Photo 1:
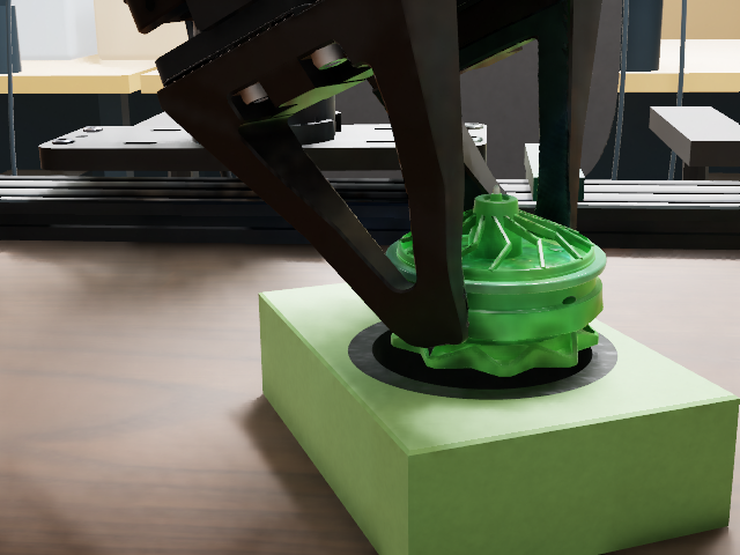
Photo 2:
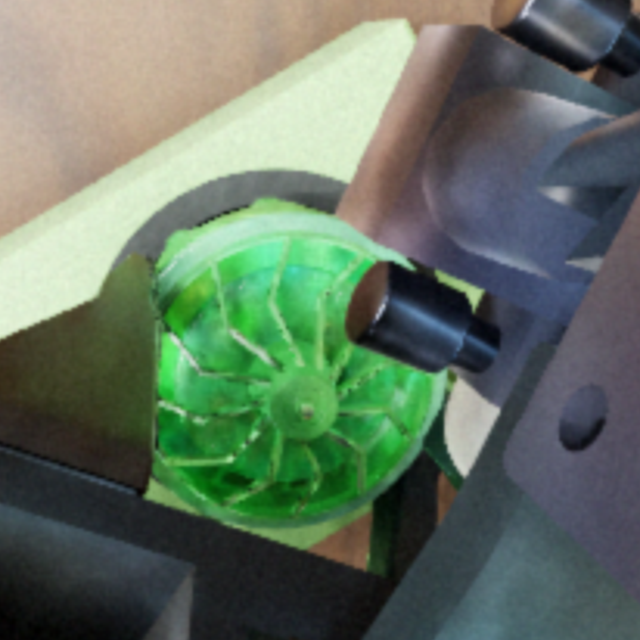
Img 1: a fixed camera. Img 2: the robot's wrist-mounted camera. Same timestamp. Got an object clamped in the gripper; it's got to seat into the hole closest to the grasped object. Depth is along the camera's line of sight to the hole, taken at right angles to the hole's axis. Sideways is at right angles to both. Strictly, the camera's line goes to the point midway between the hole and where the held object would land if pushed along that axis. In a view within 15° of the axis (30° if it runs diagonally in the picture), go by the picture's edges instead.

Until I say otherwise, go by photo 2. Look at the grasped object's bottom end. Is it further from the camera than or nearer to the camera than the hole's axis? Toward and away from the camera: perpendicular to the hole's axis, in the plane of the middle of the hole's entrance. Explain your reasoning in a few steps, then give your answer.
Photo 2: leading end at (267, 339), hole at (273, 350)
Photo 1: leading end at (492, 338), hole at (481, 348)
Let g be the gap along the axis, d the offset away from photo 2's camera, and s the offset to the right in photo 2
s ≈ -0.1 mm
In photo 2 it looks -2.1 mm out along the axis: 0.33 g + 0.94 d = -2.1
In photo 1 it looks 2.4 mm out along the axis: 0.94 g - 0.12 d - 0.32 s = 2.4
Solving: g = 2.1 mm, d = -3.0 mm
Answer: Nearer
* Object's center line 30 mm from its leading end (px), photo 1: (495, 216)
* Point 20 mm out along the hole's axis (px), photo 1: (482, 267)
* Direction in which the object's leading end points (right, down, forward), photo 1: [0.01, 0.96, 0.30]
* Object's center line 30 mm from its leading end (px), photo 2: (299, 397)
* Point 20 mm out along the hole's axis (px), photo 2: (291, 387)
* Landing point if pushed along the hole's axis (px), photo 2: (265, 335)
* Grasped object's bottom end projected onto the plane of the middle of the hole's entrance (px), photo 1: (492, 346)
